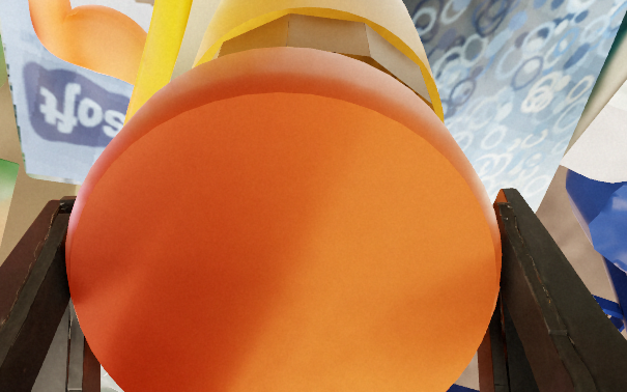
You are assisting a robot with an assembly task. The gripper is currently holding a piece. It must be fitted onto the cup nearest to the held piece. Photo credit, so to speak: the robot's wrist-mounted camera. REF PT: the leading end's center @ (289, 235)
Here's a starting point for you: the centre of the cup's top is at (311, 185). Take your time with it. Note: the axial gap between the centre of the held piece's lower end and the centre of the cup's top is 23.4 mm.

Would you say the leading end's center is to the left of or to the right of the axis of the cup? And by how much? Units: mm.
left, 4 mm
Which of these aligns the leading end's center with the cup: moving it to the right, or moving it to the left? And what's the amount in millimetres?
right, 4 mm
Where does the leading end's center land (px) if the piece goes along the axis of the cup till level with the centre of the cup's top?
(292, 172)
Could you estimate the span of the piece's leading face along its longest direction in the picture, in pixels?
374 px
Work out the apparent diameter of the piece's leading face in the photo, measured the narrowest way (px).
332 px
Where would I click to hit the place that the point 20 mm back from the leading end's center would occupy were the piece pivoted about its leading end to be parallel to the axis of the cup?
(285, 307)
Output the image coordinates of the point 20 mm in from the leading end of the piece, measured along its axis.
(287, 291)
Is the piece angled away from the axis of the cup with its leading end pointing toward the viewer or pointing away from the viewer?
away
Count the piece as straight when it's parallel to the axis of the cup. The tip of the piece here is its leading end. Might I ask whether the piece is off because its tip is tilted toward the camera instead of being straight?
No
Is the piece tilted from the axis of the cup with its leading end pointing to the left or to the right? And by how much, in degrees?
left, 1 degree
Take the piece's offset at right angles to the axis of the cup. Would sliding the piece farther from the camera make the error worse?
No
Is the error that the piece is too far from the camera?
No
